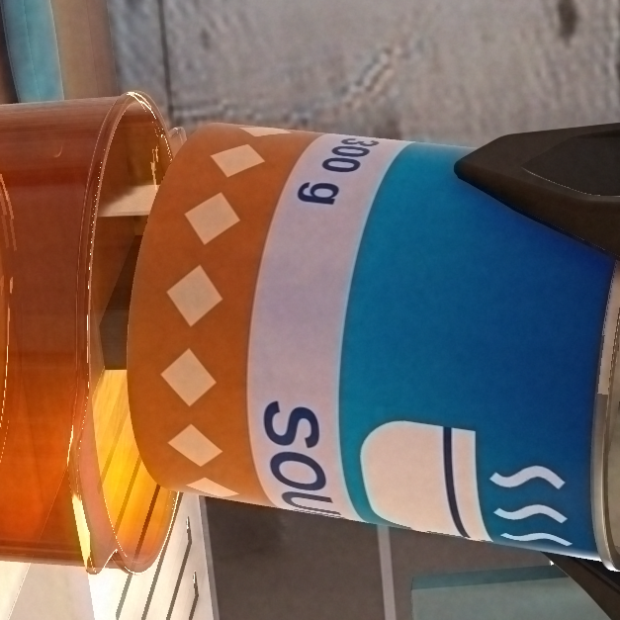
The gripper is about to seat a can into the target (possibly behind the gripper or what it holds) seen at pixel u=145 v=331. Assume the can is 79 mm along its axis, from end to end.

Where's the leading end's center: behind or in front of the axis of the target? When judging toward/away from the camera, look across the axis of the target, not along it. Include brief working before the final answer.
Leading end at (198, 306), target at (145, 331)
Gap along the axis ≈ 8.9 mm
Pushed straight in, it lands at (149, 306)
Its miss has a component of 4.1 px away from the viewer
Scale that way ≈ 1.22 px/mm
Offset = 4.1 / 1.22 = 3.4 mm
Answer: Behind

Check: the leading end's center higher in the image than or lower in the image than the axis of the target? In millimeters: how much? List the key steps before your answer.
Leading end at (198, 306), target at (145, 331)
Gap along the axis ≈ 8.9 mm
Pushed straight in, it lands at (149, 306)
Its miss has a component of 24.9 px toward the top of the picture
Scale that way ≈ 5.68 px/mm
Offset = 24.9 / 5.68 = 4.4 mm
Answer: Higher, 4.4 mm

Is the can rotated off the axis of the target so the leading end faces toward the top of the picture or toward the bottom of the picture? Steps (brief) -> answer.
Leading end at (198, 306)
50 mm back along its center line: (475, 342)
If it were straight, that would be at (485, 305)
The difference has a component of 37.0 px toward the bottom of the picture
At about 5.91 px/mm, that's 37.0 / 5.91 = 6.3 mm
Its tail end leans asin(6.3 / 50) = 7° that way, so its leading end points toward the top of the picture
Answer: Up

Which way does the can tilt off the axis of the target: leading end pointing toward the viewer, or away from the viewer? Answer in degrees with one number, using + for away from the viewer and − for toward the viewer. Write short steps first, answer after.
If it were straight, the can would be seen about 79° from end-on
It's seen about 70° from end-on
Its tail end leans 79 - 70 = 9° toward the viewer, so its leading end points away from the viewer
Answer: 9

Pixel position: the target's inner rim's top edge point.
(144, 102)

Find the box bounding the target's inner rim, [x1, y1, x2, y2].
[90, 102, 190, 561]

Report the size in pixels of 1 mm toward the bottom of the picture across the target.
5.7

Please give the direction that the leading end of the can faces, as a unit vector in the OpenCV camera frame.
[-0.92, -0.11, 0.38]

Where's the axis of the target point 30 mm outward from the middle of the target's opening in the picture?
(314, 331)
